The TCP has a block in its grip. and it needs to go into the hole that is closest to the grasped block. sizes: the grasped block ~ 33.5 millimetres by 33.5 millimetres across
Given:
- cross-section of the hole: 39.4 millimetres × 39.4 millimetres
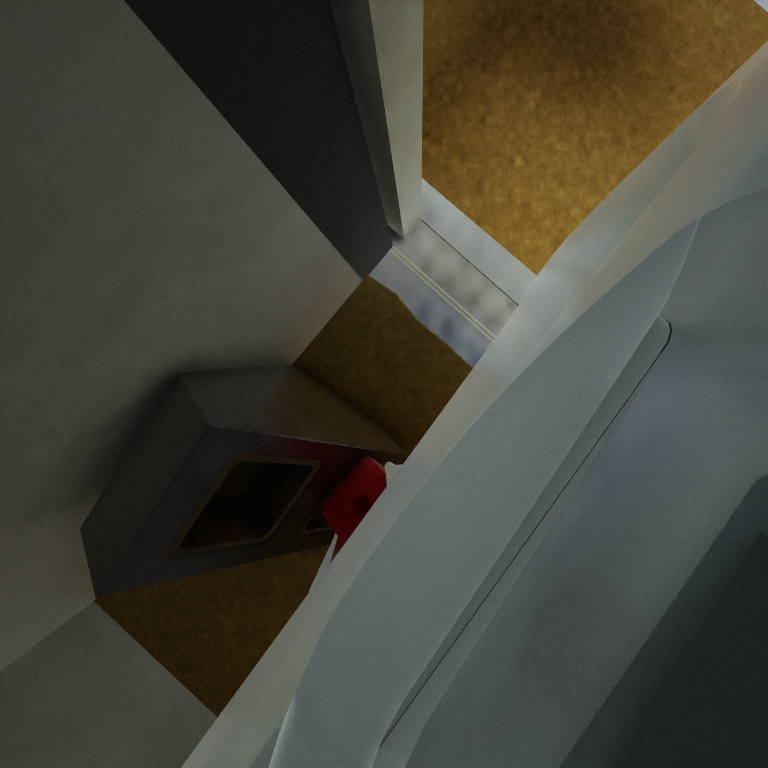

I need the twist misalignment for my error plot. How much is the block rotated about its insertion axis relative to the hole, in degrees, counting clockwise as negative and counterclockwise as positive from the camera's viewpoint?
-13°
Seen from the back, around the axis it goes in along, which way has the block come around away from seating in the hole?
Clockwise
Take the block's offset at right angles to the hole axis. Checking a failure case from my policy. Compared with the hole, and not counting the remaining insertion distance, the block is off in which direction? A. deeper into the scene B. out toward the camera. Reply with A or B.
B
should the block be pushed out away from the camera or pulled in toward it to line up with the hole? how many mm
pushed out away from the camera, 11.8 mm
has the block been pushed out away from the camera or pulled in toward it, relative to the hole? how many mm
pulled in toward the camera, 11.8 mm
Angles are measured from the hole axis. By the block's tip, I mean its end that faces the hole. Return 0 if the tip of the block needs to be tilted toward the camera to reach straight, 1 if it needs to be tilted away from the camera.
0
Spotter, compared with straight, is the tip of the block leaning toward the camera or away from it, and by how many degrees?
Away from the camera, 9°
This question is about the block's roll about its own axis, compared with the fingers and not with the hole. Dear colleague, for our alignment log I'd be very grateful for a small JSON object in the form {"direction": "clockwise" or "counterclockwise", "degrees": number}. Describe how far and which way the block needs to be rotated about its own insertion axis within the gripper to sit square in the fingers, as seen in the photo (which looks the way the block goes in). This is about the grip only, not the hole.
{"direction": "counterclockwise", "degrees": 6}
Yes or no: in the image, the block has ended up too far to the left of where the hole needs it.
No
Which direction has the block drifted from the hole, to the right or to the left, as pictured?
It has drifted to the right.
